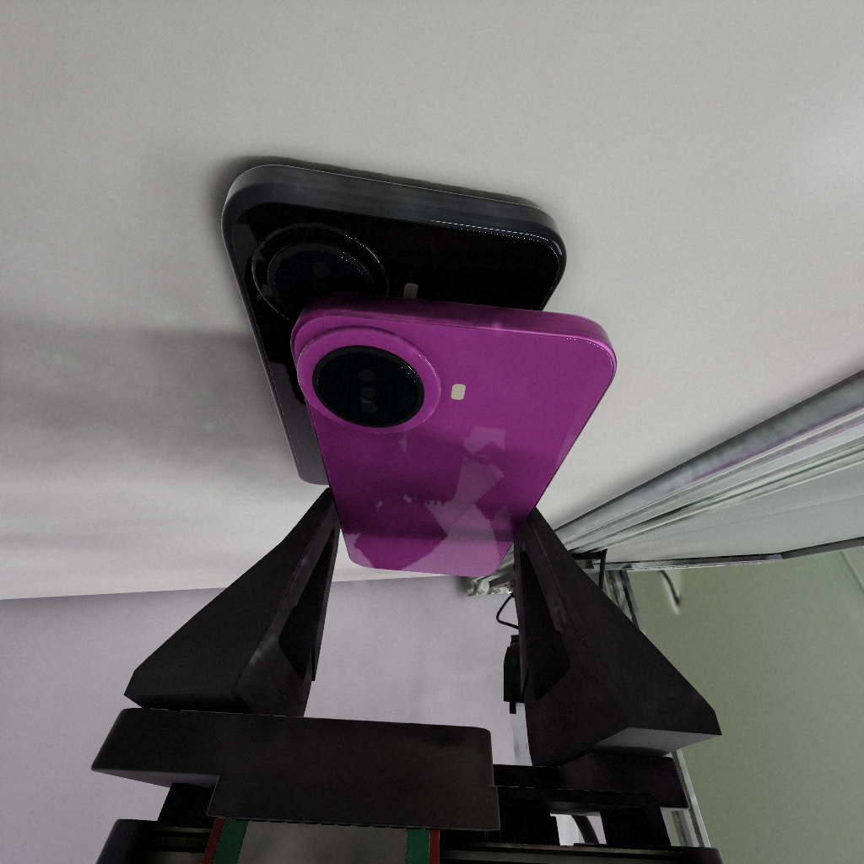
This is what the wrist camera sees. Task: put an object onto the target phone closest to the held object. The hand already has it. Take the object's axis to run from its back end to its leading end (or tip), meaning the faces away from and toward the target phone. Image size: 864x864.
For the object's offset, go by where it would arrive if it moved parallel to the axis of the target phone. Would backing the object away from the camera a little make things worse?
Yes
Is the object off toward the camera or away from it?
away
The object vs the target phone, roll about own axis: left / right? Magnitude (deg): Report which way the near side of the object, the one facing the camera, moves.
left, 7.0°
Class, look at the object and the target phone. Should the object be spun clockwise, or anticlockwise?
clockwise
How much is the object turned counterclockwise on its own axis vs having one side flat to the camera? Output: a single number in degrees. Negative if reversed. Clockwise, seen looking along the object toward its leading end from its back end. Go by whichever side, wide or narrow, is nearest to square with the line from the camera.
-2.3
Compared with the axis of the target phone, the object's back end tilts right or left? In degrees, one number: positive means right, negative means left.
-8.0
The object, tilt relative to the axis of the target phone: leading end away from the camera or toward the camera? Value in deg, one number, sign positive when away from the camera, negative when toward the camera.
11.3
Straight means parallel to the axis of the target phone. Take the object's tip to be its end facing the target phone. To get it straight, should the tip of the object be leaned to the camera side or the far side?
Lean it 11.3° to the camera side.
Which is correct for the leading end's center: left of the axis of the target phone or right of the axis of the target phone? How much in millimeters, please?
right, 17 mm
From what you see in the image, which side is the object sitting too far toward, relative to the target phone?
The right
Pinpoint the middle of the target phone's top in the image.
[383, 415]
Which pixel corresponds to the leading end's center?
[433, 484]
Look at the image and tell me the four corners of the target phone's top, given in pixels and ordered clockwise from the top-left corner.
[199, 179], [591, 237], [439, 486], [300, 486]
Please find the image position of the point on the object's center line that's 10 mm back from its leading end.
[432, 509]
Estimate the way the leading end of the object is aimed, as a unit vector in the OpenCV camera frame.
[0.06, -0.77, 0.63]
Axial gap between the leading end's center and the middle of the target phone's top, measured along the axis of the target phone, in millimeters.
22 mm
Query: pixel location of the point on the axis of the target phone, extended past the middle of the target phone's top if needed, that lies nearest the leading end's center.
[384, 473]
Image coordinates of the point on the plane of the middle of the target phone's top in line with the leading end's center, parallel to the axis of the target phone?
[429, 430]
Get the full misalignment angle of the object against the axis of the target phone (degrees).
13.9°
